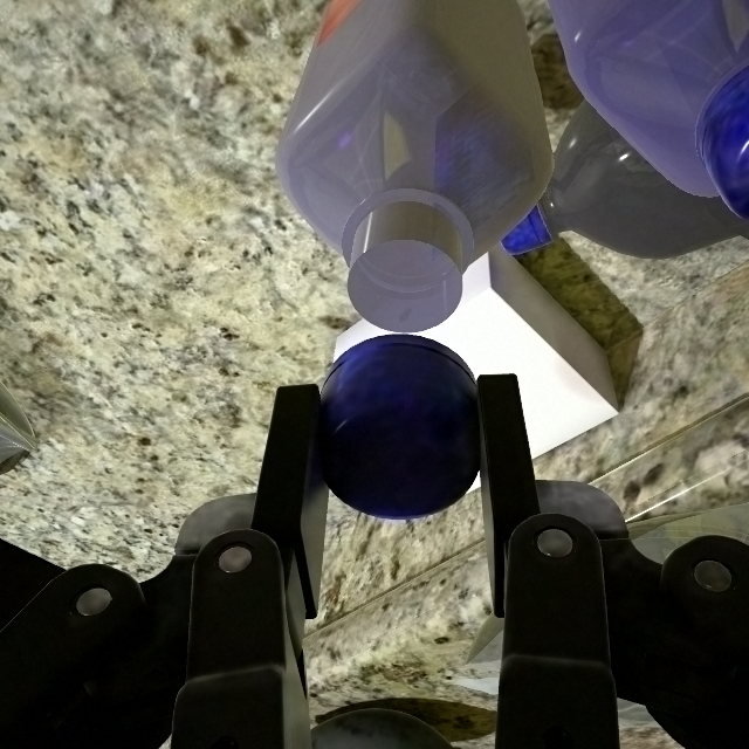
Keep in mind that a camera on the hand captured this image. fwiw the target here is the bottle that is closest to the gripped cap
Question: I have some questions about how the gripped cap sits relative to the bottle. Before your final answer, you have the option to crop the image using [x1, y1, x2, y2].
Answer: [190, 180, 610, 600]
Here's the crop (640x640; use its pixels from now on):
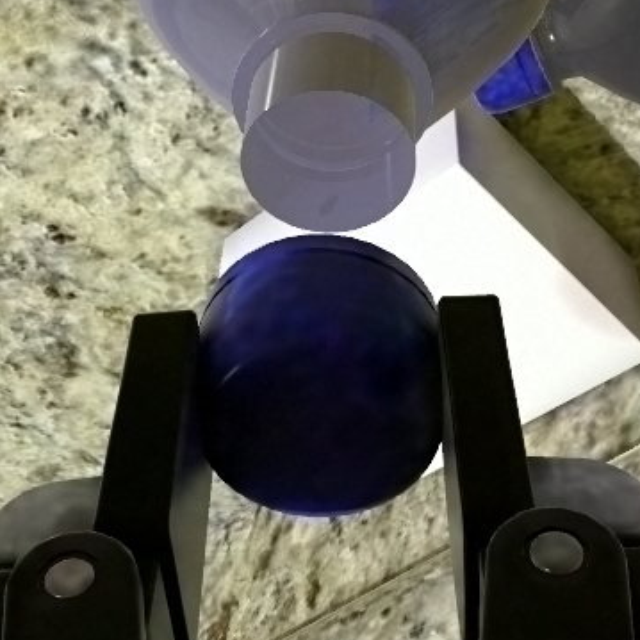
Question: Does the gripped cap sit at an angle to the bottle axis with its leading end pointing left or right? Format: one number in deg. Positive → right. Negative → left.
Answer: -1
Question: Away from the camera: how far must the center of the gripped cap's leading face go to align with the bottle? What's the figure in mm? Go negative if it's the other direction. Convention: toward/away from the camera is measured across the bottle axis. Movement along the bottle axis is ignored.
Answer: -1
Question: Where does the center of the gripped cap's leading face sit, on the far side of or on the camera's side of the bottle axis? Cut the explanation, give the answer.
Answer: Far side
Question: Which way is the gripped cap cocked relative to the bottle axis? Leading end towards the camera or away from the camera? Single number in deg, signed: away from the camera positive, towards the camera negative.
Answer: 9
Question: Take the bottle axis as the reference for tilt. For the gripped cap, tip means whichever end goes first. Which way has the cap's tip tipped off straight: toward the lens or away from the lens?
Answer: Away from the lens, by 9°.
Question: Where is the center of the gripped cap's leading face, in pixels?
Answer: [320, 336]
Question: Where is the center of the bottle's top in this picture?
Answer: [327, 165]
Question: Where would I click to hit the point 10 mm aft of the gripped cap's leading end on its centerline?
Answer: [319, 385]
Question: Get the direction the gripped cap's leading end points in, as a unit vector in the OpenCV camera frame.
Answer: [0.04, -0.56, 0.83]
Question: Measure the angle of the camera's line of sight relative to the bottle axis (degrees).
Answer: 37
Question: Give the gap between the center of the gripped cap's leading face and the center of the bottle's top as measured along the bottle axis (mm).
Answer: 35
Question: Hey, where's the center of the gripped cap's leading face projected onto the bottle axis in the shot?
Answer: [319, 331]
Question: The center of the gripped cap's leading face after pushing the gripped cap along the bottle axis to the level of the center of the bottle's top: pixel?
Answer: [328, 169]
